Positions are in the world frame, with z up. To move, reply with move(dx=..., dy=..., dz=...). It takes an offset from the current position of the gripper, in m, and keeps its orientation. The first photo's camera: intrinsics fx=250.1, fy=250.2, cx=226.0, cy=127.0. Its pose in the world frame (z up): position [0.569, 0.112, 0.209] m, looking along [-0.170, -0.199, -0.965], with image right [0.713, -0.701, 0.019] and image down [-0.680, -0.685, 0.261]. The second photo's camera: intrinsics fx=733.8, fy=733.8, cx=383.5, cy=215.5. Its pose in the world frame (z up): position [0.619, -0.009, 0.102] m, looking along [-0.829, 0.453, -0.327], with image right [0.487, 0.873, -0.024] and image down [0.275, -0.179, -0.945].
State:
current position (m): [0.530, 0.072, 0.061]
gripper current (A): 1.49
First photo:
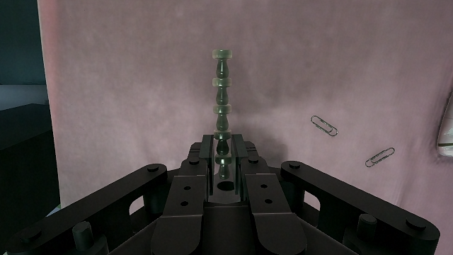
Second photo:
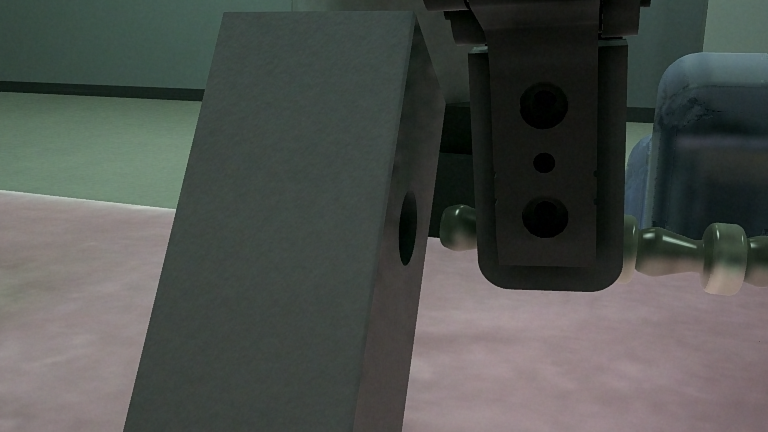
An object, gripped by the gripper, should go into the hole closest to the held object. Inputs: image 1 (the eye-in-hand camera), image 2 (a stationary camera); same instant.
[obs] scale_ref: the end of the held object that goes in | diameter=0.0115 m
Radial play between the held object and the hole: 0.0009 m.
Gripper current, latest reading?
1.49 A
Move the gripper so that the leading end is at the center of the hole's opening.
move(dx=-0.003, dy=-0.005, dz=0.000)
